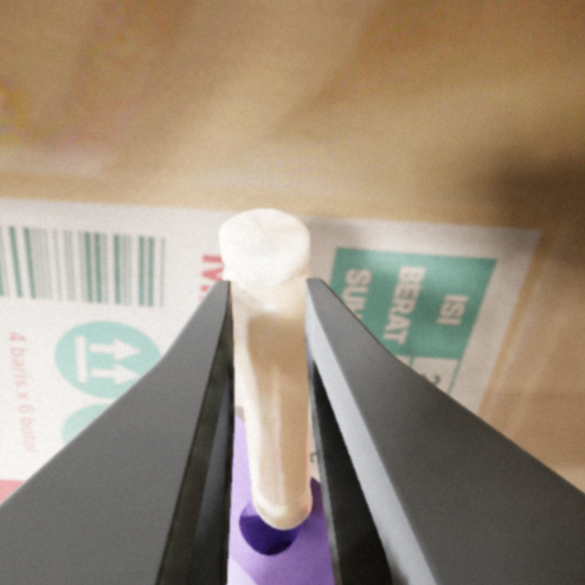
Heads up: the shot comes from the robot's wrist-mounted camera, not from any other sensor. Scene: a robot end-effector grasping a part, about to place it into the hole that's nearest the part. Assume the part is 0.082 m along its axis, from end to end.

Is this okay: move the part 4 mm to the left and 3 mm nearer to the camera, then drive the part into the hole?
Not yet. Swing the part's back end 8 deg to the left and 2 deg further from the camera, pivoting on its leading end. Then make that move, and guide it straight in.
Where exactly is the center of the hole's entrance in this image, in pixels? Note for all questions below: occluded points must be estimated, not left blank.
[269, 522]
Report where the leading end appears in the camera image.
[281, 500]
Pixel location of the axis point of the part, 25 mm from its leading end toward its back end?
[277, 434]
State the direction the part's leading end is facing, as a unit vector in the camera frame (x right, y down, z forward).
[0.07, 0.87, 0.49]
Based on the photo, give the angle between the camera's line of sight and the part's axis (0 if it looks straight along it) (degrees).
32 deg
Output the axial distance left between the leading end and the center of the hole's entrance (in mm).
1 mm
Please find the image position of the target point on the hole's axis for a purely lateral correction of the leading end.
[268, 518]
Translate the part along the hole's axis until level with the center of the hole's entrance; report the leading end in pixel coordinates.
[283, 504]
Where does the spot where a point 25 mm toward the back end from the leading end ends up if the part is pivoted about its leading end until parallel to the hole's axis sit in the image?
[261, 435]
